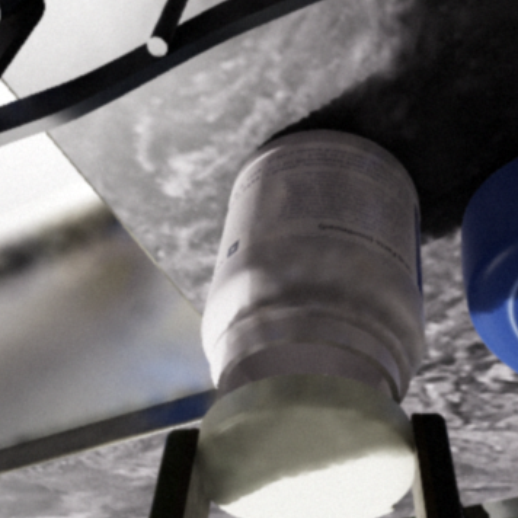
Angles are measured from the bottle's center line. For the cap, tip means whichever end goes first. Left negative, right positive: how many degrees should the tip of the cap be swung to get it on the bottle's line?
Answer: 5°
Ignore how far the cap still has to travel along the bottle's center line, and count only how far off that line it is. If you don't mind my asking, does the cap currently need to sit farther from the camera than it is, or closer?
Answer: closer
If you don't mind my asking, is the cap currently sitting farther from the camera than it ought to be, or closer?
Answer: farther
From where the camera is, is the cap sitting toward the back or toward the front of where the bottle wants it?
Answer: back
